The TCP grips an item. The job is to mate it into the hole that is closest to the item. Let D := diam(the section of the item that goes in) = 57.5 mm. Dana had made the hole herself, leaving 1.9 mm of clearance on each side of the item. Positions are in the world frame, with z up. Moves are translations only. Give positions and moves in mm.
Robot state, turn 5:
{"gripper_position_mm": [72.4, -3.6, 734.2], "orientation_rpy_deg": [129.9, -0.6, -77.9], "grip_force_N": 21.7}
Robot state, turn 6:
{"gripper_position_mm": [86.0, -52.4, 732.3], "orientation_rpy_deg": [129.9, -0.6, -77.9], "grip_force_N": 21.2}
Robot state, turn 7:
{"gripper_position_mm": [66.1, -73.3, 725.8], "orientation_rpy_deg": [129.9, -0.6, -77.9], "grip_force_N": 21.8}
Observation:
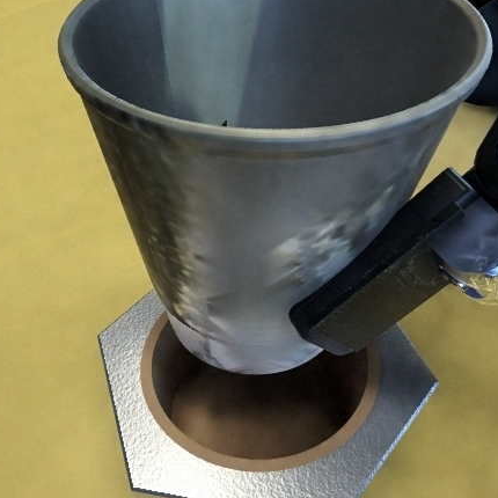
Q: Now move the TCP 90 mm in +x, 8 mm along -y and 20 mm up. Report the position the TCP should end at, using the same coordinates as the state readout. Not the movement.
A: [156.1, -81.3, 745.8]

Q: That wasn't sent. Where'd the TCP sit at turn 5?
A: [72.4, -3.6, 734.2]

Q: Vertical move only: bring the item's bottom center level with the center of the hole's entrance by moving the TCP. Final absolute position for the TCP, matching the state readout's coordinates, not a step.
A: [66.1, -73.3, 719.4]
